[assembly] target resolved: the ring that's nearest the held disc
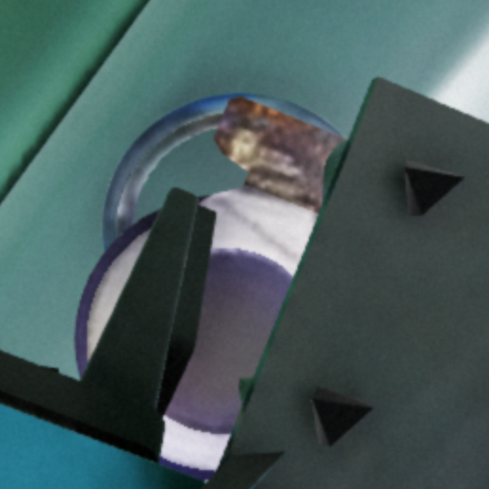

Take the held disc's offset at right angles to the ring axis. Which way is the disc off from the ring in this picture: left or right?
left
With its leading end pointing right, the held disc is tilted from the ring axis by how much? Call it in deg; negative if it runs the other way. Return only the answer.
-1
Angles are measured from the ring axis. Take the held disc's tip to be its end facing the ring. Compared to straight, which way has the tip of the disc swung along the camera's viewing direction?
Away from the camera
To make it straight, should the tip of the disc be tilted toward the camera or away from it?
The tip should be tilted 7° toward the camera.
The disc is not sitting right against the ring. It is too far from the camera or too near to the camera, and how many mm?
Too near to the camera, by 4.1 mm.
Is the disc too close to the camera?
Yes.
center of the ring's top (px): (240, 234)
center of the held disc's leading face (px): (240, 295)
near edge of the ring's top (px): (229, 97)
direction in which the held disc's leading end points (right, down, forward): [-0.02, -0.22, 0.98]
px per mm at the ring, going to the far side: 5.3
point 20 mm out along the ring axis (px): (244, 274)
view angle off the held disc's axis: 14°
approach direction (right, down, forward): [-0.01, -0.35, 0.94]
